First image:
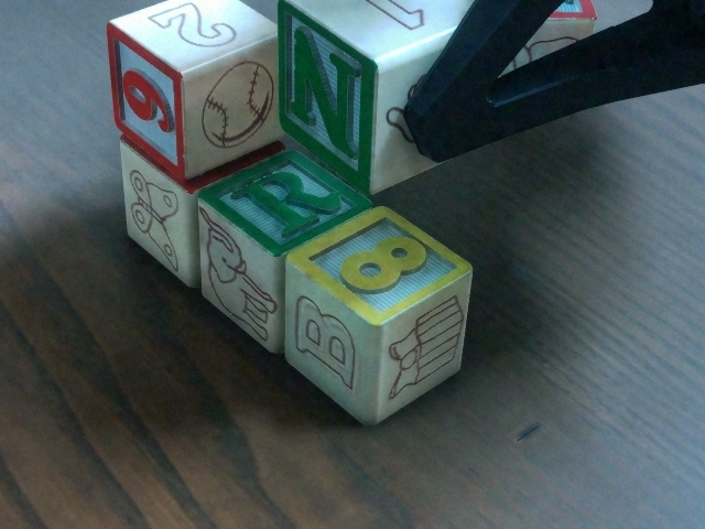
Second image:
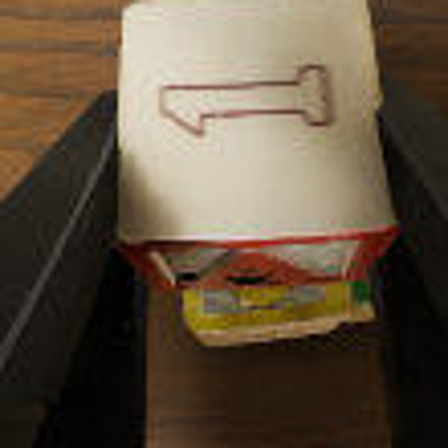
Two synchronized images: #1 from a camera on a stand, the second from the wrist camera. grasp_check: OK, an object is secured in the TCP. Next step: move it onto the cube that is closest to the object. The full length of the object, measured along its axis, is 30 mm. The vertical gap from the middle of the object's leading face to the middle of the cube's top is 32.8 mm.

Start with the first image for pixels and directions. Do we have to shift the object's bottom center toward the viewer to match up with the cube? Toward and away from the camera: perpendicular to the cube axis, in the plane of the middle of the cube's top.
no
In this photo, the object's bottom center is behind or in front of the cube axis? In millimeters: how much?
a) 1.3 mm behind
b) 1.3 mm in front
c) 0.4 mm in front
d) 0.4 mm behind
b
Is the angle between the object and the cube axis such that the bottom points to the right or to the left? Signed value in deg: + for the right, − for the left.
1
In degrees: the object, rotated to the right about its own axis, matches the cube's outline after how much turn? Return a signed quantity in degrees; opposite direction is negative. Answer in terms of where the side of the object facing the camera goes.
4
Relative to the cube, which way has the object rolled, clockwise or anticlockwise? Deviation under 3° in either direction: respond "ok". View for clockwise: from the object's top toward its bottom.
clockwise
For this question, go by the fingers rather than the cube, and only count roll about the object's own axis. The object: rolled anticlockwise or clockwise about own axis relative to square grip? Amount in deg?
1° clockwise
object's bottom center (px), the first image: [382, 137]
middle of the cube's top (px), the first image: [379, 261]
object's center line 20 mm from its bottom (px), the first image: [387, 50]
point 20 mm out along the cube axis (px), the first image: [384, 186]
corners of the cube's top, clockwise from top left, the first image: [279, 255], [382, 201], [479, 267], [375, 328]
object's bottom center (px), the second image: [255, 189]
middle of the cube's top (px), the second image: [260, 247]
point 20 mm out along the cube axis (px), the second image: [258, 221]
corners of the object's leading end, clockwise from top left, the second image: [155, 101], [345, 91], [366, 281], [154, 292]
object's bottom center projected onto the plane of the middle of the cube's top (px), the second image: [258, 238]
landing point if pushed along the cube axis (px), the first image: [374, 265]
